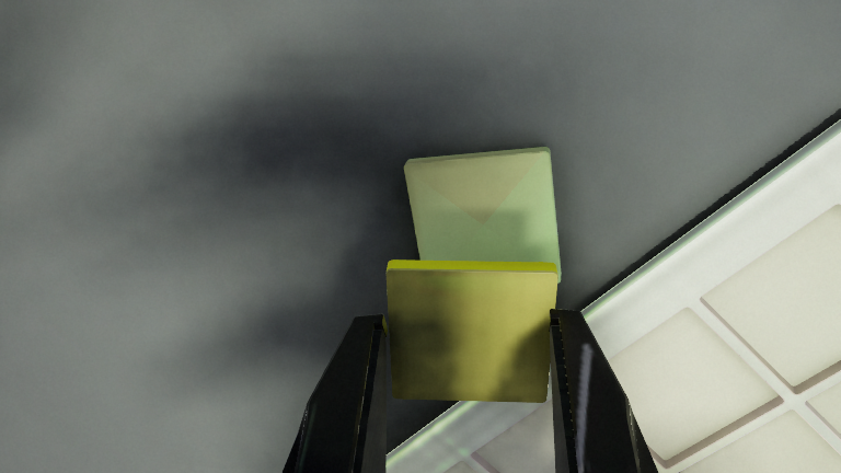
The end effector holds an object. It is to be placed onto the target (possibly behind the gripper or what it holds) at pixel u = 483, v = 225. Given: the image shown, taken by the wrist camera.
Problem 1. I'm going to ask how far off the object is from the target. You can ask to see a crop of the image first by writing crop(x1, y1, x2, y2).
crop(280, 23, 730, 473)
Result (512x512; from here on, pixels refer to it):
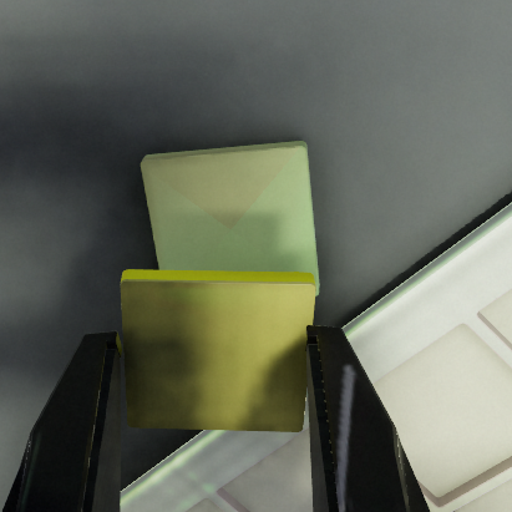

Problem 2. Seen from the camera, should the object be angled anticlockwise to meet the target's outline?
Yes

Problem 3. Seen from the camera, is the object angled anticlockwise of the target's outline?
No

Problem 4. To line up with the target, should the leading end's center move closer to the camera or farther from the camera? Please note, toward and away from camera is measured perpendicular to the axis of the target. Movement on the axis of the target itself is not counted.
closer

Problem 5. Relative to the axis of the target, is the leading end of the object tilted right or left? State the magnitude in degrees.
left, 8°

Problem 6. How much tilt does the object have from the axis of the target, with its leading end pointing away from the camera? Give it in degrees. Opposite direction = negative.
-2

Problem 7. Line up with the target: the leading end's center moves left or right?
left

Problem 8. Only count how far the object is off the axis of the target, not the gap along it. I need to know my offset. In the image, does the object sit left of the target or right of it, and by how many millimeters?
Right of it, 2.4 mm

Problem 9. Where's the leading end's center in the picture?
(216, 347)

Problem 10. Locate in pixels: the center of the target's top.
(230, 230)

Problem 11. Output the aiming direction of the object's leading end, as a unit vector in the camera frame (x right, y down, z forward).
[0.06, -0.50, 0.87]

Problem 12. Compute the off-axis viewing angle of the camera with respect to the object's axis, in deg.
37°

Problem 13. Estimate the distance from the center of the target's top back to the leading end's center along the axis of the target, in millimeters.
20.8 mm

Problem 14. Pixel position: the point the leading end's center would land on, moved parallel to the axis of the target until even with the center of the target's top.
(232, 280)

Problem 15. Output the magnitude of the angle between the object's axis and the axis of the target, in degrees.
9°
